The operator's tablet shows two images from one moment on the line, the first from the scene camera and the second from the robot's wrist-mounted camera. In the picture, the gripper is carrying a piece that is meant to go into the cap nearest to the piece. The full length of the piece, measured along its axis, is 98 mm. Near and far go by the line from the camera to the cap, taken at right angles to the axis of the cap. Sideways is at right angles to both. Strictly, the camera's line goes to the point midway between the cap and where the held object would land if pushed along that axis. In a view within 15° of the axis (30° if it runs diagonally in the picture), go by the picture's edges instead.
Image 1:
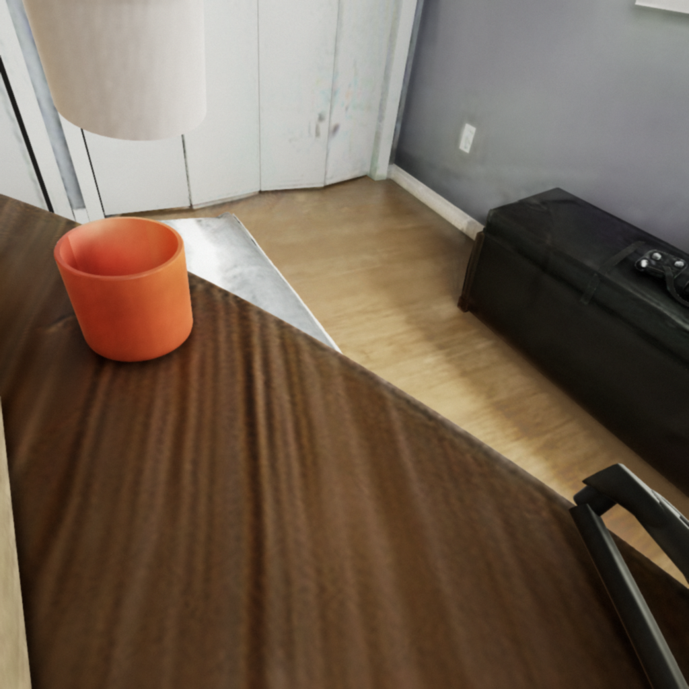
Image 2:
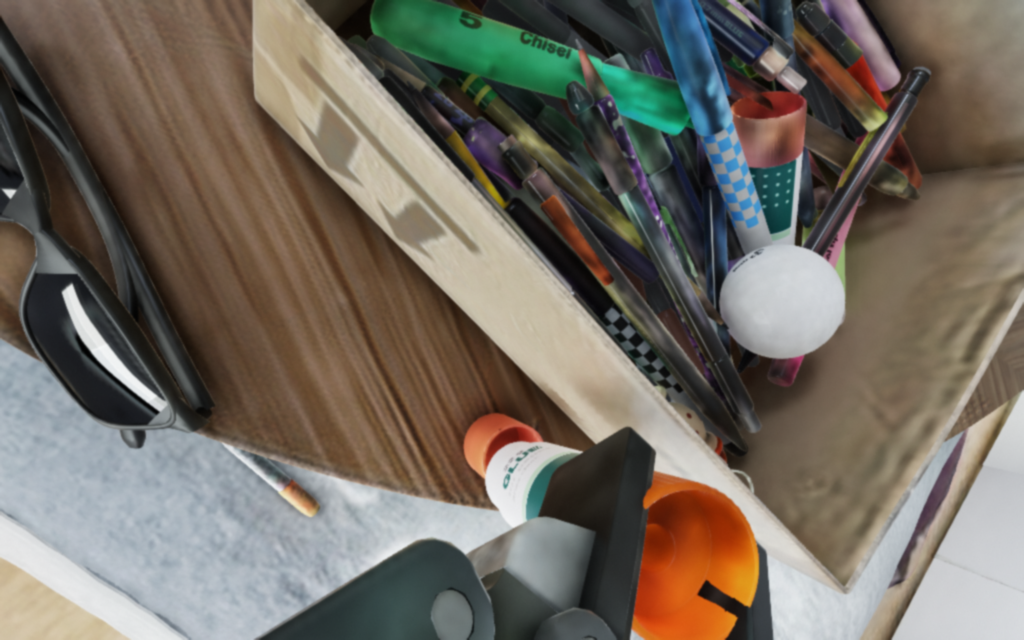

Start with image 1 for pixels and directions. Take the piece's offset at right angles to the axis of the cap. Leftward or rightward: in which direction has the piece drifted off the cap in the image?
Rightward

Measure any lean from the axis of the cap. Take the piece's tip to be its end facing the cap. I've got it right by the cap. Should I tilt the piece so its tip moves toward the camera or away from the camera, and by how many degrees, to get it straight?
Tip toward the camera, 11°

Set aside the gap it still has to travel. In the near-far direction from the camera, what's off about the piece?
It's too near the camera.
